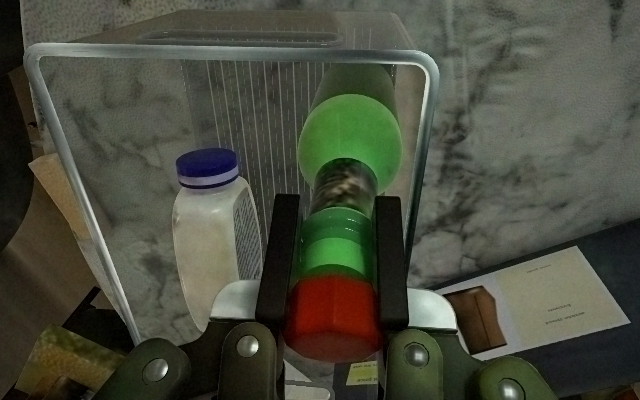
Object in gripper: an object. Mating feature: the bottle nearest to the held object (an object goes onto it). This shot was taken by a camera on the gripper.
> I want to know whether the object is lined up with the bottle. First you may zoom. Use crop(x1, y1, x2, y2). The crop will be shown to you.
crop(250, 230, 410, 390)
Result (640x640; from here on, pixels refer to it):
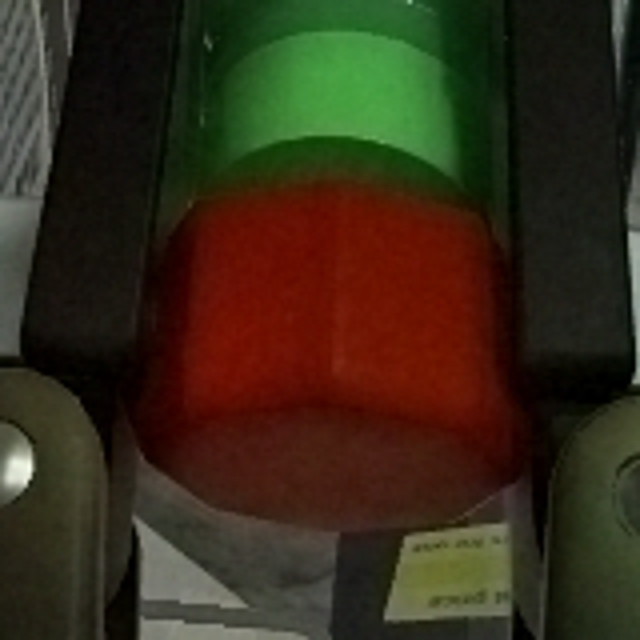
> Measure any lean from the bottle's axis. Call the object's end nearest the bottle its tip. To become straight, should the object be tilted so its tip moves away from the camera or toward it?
It should be tilted so its tip moves away from the camera.
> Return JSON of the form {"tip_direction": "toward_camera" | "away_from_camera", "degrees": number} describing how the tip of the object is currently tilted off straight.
{"tip_direction": "toward_camera", "degrees": 17}
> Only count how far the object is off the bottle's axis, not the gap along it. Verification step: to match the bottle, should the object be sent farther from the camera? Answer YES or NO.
YES
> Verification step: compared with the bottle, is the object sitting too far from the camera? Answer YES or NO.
NO
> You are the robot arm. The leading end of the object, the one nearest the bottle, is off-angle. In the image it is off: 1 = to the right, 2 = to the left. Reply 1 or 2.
2
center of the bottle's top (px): [339, 255]
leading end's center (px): [336, 270]
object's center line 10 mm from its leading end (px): [331, 418]
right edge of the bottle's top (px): [498, 274]
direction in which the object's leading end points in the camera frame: [0.06, -0.76, 0.65]
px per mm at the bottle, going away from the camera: 10.3
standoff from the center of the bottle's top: 4.0 mm
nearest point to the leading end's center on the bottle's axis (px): [335, 298]
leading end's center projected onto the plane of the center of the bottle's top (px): [341, 227]
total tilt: 17°
